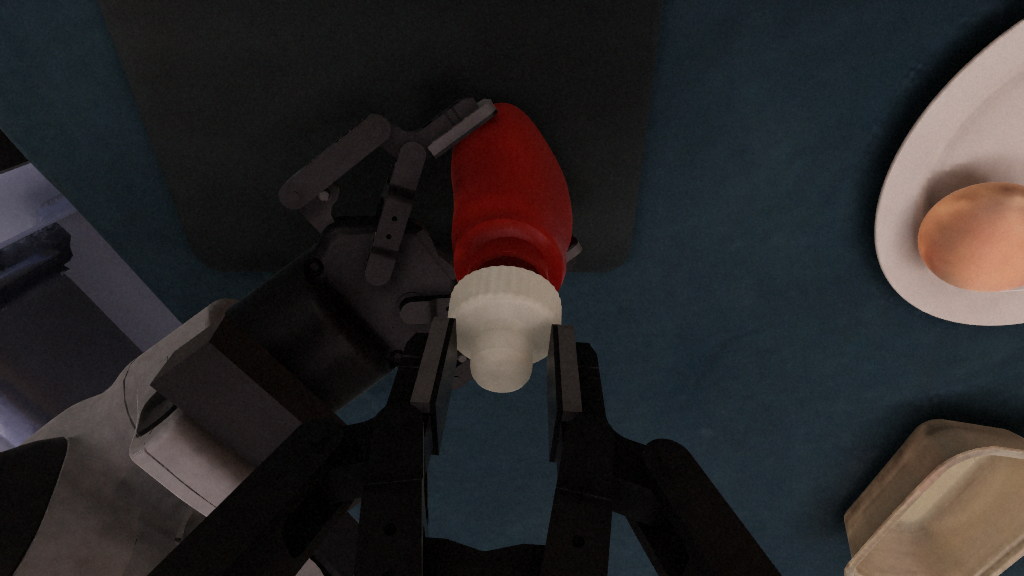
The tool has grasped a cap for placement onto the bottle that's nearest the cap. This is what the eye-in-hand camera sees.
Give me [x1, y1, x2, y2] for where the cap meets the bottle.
[390, 220, 630, 460]
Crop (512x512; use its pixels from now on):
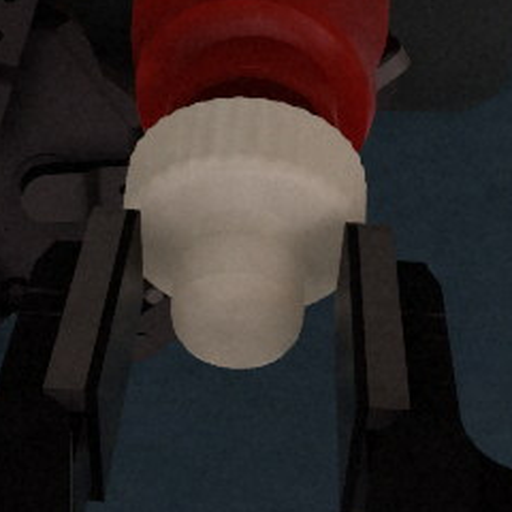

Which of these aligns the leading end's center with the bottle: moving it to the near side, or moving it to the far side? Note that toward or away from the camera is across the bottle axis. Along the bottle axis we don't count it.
Near side

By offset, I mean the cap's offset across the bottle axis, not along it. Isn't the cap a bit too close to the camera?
No

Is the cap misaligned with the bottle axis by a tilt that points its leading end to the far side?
No

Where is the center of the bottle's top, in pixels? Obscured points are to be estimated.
(249, 146)

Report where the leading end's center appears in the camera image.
(246, 182)

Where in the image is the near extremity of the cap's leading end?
(253, 95)

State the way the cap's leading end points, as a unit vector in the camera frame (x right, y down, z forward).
[0.04, -0.71, 0.70]

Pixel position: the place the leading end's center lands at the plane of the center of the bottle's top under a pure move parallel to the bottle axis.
(248, 156)

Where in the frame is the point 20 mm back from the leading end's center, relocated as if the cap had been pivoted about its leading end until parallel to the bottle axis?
(241, 257)
